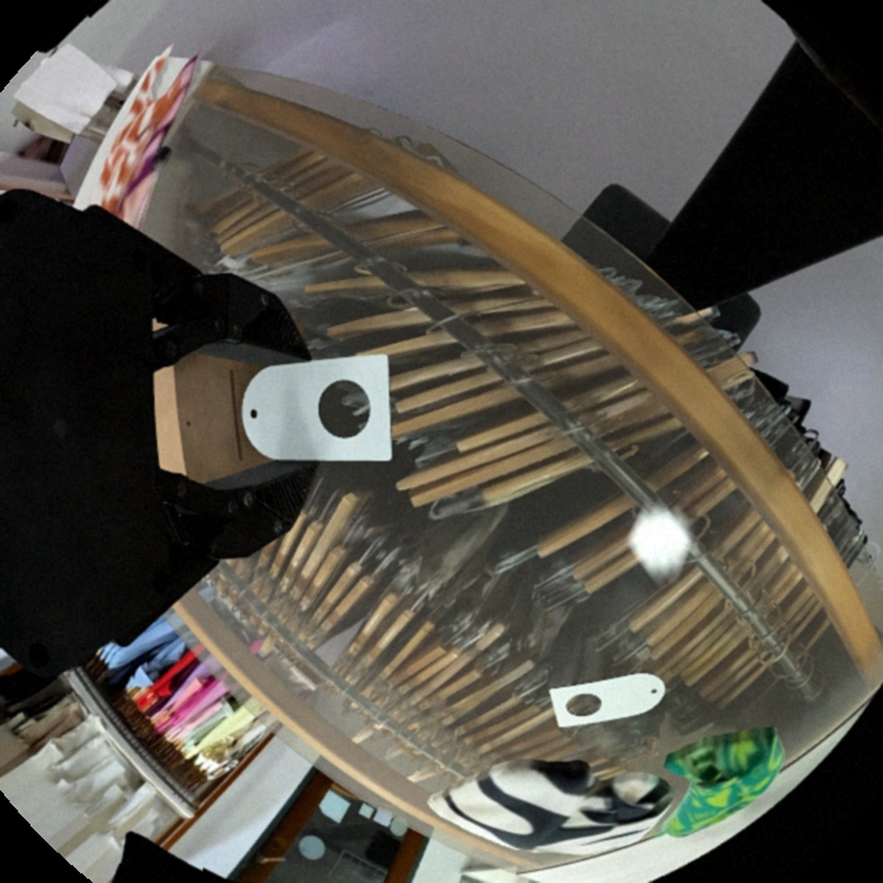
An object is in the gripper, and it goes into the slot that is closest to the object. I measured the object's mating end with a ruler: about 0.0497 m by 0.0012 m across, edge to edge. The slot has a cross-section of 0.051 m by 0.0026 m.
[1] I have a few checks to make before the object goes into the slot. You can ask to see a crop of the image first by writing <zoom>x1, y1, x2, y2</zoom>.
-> <zoom>200, 270, 430, 500</zoom>
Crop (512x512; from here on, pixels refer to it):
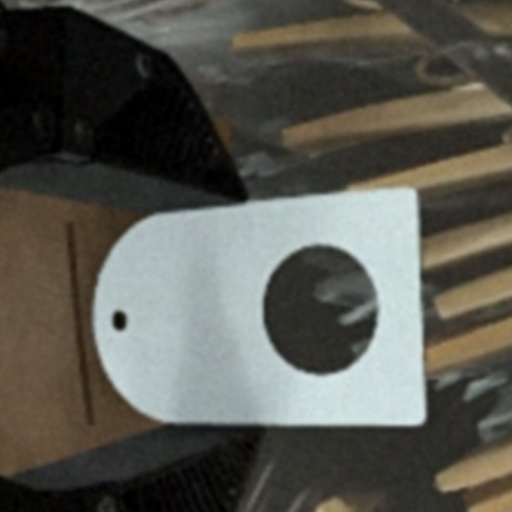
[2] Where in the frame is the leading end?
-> (95, 322)
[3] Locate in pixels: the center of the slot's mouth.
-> (78, 323)
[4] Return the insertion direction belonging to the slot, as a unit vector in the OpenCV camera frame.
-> [-0.96, 0.01, 0.29]
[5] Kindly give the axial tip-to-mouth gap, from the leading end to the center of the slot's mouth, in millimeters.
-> 1
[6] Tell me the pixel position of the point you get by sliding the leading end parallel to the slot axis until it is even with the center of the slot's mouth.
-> (91, 322)
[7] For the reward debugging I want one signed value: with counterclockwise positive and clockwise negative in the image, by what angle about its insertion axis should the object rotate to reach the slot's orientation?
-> 4°
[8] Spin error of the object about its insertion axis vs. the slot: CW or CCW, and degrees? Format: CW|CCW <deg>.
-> CW 4
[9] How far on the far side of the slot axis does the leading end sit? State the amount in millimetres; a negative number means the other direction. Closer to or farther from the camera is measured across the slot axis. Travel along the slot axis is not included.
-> 5
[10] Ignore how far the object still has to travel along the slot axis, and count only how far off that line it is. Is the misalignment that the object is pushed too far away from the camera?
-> Yes
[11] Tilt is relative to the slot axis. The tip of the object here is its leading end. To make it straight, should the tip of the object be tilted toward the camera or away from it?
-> The tip should be tilted 5° away from the camera.
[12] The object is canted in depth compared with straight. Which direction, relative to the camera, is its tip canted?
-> Toward the camera
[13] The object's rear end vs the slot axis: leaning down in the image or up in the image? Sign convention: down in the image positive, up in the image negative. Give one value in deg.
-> 1
